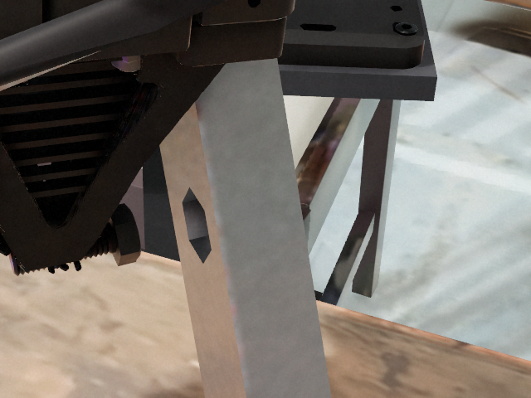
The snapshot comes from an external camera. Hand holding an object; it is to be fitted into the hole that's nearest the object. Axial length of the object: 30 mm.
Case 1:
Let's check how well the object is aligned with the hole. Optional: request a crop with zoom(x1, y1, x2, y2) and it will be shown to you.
zoom(0, 100, 270, 370)
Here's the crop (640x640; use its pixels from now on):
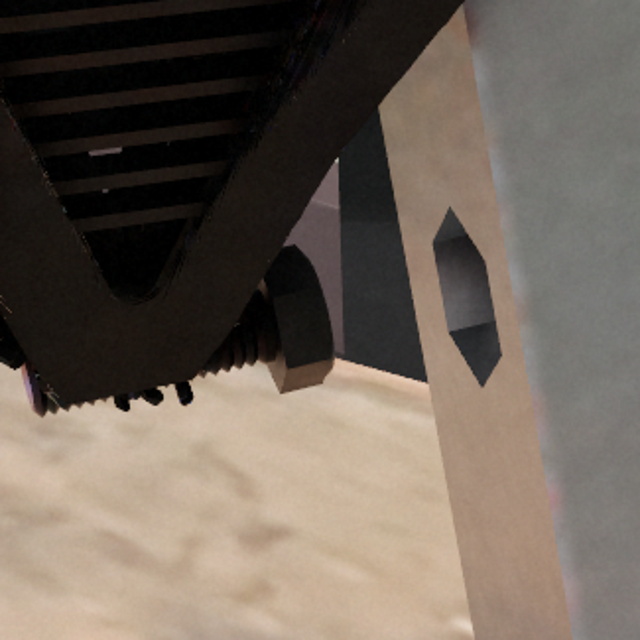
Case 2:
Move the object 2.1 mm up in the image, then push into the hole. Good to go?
No. That move goes the wrong way. Move the object 2.1 mm down in the image. Then slide it straight in.
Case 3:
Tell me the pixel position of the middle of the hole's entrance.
(466, 297)
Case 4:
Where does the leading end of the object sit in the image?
(316, 312)
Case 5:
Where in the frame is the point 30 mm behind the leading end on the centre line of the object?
(28, 381)
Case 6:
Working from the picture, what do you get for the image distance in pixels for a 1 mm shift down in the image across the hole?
9.5
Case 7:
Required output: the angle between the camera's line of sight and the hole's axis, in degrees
74°
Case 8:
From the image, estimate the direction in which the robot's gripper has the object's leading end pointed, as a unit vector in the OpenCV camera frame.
[0.92, -0.22, 0.31]
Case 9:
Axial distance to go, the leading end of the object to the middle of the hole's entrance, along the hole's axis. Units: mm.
16.1 mm
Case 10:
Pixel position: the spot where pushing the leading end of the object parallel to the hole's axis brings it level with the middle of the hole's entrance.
(461, 278)
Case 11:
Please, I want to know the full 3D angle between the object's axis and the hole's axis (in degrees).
2°
